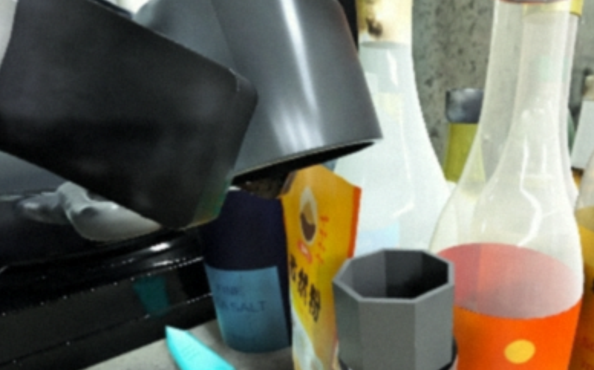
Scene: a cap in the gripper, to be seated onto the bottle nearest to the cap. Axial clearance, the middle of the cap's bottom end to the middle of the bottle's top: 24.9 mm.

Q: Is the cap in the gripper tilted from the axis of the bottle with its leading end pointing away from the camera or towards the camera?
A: towards

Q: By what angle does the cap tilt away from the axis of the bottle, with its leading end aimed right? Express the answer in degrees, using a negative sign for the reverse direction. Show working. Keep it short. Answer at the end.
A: Leading end at [298, 165]
20 mm back along its center line: [256, 53]
If it were straight, that would be at [283, 45]
The difference has a component of 32.3 px left
At about 6.38 px/mm, that's 32.3 / 6.38 = 5.1 mm
Its tail end leans asin(5.1 / 20) = 15° that way, so its leading end points right
Answer: +15

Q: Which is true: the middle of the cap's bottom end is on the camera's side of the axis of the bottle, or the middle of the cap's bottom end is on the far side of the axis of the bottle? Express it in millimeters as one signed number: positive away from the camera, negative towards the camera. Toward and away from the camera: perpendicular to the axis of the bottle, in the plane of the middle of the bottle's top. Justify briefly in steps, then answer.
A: Leading end at [298, 165], bottle at [396, 271]
Gap along the axis ≈ 24.9 mm
Pushed straight on, it lands at [313, 282]
Its miss has a component of 2.9 px towards the camera
Scale that way ≈ 2.08 px/mm
Offset = 2.9 / 2.08 = 1.4 mm
Answer: -1.4

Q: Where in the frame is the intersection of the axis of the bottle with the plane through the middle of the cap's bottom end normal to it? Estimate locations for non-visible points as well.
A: [393, 162]

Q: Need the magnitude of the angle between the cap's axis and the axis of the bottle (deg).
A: 19 degrees
